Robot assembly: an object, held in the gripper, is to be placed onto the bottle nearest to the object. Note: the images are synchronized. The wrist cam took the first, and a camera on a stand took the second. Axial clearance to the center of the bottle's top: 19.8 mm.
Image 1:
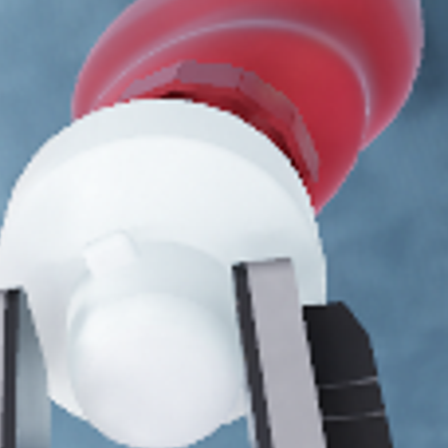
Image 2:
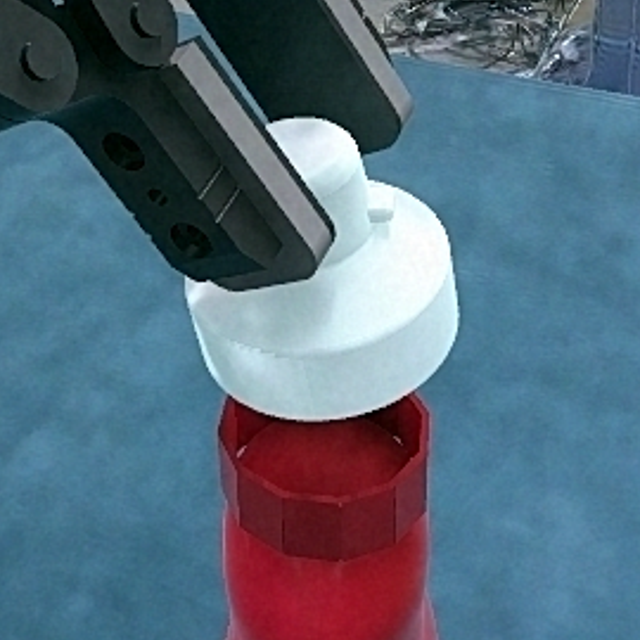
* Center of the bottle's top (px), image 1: [191, 202]
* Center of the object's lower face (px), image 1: [158, 247]
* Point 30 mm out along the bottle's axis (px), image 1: [161, 278]
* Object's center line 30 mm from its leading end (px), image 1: [155, 359]
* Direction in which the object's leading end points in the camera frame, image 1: [0.09, -0.46, 0.88]
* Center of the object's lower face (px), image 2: [328, 324]
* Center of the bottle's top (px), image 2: [323, 421]
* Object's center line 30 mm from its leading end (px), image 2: [296, 179]
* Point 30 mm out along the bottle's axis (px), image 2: [318, 279]
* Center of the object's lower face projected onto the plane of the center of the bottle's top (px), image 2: [330, 415]
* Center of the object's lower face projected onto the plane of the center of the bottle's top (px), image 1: [178, 199]

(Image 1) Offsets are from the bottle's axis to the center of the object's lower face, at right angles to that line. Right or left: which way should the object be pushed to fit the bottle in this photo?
It should be pushed to the right.

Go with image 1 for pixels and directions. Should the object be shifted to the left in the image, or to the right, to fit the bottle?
It should be shifted to the right.

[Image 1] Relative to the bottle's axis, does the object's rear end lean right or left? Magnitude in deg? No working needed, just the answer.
Right, 9 degrees

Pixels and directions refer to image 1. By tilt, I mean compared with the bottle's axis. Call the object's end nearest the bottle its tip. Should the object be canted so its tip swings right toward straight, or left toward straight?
Right

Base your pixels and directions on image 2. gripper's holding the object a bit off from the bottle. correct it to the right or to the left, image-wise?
to the left

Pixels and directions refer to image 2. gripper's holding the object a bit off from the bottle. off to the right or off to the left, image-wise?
to the right

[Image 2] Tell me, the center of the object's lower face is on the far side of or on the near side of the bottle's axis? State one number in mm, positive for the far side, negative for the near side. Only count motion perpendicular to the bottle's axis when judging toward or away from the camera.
1.4

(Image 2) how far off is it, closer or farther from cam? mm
farther, 1.4 mm

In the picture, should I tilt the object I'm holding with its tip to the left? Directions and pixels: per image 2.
Yes
